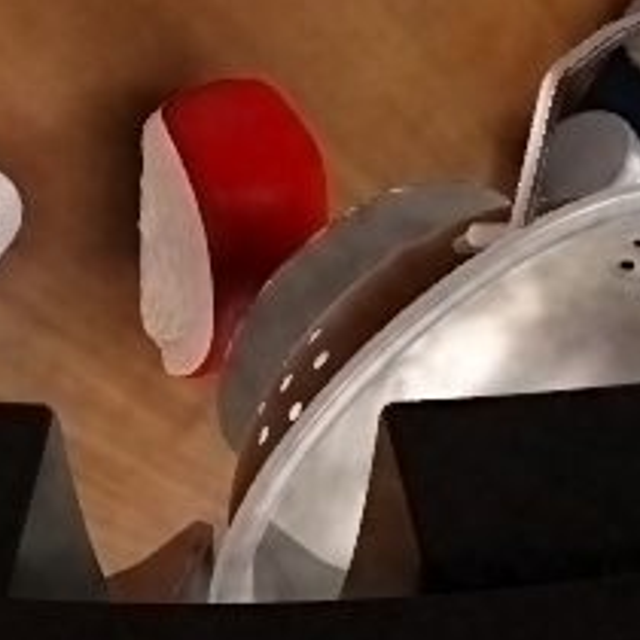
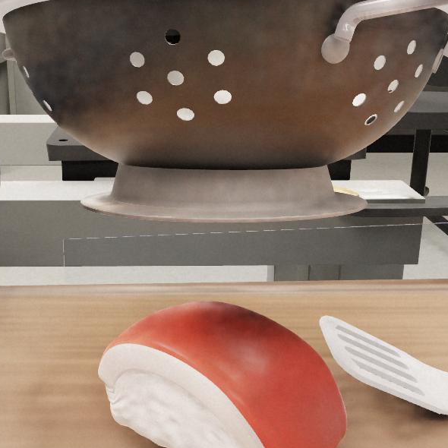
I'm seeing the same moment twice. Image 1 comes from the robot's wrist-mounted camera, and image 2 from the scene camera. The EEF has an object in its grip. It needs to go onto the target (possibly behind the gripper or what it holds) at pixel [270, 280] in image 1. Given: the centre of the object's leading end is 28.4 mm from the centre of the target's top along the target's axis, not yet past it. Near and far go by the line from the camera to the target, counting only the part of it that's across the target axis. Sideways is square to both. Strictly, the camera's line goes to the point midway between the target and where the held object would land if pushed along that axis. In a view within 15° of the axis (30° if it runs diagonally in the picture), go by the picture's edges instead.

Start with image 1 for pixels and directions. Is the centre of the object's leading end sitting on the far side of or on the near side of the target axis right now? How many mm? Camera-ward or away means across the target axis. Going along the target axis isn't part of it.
far side, 0.2 mm
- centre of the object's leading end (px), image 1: (383, 339)
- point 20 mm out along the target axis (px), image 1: (341, 329)
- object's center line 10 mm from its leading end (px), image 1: (418, 375)
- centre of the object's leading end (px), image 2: (221, 203)
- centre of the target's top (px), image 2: (218, 318)
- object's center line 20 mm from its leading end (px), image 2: (222, 109)
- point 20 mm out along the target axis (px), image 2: (220, 236)
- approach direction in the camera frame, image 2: [0.00, 0.96, 0.29]
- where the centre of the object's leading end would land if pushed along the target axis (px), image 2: (218, 322)
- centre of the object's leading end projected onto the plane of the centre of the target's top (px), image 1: (279, 270)
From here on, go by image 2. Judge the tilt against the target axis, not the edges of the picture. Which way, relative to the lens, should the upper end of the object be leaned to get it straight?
Toward the lens
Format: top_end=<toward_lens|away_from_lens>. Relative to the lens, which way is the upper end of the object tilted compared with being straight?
top_end=away_from_lens
